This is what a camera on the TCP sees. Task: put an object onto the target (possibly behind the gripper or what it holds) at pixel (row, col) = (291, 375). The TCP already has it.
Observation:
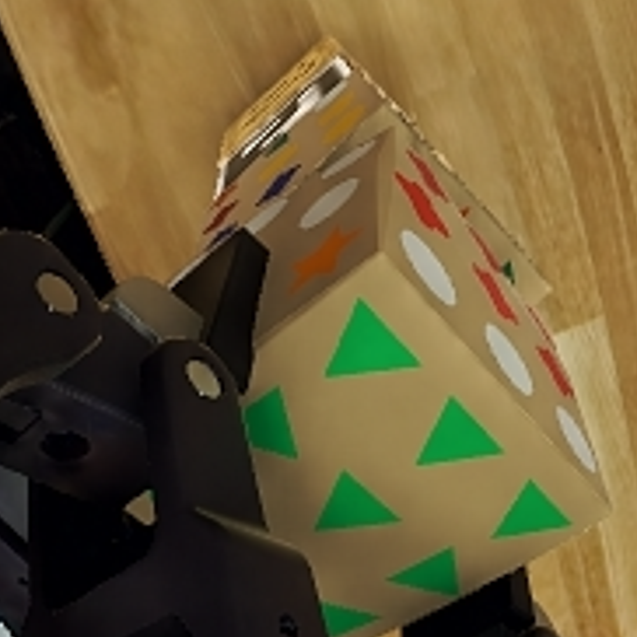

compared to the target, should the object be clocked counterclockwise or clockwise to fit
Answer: counterclockwise

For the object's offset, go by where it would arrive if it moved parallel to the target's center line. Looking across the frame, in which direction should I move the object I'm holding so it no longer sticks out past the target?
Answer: To the right.

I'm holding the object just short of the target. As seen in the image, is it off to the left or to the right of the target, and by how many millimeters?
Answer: To the left, 4.3 mm

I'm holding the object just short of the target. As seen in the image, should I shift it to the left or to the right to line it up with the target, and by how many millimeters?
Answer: To the right, 4.3 mm

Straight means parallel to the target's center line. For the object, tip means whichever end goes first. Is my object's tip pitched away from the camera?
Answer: No.

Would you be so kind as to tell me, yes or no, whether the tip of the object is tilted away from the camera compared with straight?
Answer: No

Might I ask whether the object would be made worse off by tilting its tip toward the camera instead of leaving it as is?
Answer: Yes

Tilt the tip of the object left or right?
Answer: Left

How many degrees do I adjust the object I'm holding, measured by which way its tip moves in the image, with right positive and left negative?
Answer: -8°

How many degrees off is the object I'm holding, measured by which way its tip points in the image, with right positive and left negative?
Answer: 8°
